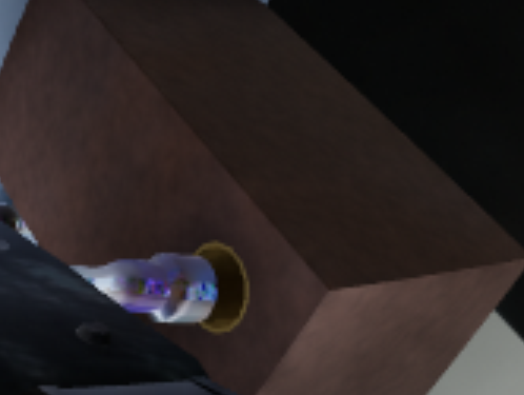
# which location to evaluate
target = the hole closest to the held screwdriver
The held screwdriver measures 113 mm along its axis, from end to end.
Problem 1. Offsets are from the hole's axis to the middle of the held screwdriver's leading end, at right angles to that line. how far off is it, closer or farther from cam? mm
farther, 2.0 mm

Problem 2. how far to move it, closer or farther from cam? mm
closer, 2.0 mm

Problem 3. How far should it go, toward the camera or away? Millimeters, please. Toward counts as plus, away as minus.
+2.0 mm

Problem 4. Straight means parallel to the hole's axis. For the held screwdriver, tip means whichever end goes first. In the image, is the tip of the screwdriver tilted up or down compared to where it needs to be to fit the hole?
down

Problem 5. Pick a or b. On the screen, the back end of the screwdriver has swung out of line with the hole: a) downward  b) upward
b

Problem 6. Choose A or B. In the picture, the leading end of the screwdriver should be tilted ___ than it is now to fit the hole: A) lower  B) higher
B
